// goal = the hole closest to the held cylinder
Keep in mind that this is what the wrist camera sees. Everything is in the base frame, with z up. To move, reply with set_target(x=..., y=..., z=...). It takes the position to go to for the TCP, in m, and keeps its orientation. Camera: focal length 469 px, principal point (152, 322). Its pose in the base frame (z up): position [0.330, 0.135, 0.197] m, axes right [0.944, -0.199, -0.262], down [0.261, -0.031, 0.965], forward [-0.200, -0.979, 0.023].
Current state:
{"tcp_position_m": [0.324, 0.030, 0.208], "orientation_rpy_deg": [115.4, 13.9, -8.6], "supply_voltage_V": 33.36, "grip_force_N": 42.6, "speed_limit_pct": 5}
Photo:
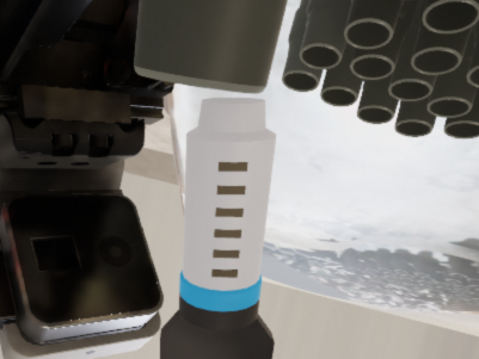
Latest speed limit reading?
5%
